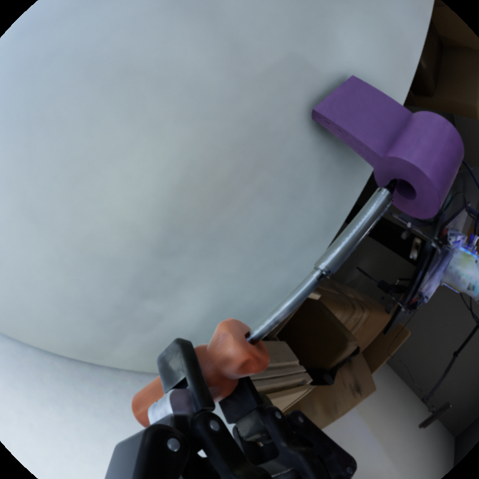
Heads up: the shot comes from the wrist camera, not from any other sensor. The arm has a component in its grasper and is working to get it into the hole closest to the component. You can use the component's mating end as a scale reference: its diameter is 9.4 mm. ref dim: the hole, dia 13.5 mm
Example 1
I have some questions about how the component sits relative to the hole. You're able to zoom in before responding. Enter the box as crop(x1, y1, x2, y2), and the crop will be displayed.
crop(340, 140, 440, 240)
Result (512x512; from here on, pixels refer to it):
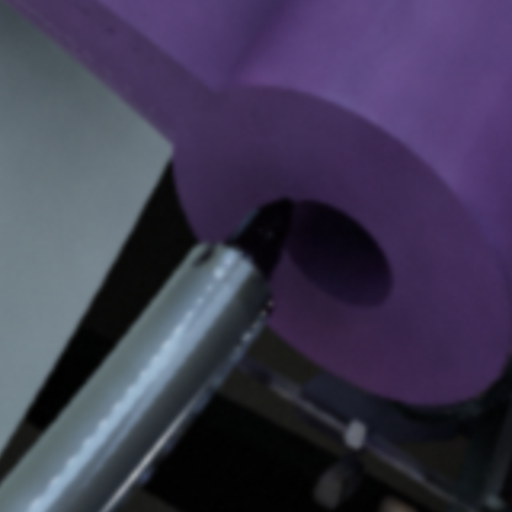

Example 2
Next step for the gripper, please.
Shift the component 6.5 mm toward the bottom of the picture and 3.1 mm to the far side. Then push it straight in.

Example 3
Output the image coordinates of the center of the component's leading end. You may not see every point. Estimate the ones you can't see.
(290, 201)

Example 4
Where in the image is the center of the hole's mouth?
(335, 254)

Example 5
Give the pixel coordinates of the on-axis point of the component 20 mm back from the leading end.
(184, 345)

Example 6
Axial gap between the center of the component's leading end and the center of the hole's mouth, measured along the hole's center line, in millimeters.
0.7 mm

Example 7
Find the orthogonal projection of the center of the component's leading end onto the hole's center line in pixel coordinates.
(331, 259)

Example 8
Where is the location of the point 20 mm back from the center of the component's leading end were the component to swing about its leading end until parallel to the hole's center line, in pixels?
(184, 345)

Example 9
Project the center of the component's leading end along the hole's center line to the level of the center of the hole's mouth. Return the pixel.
(293, 197)
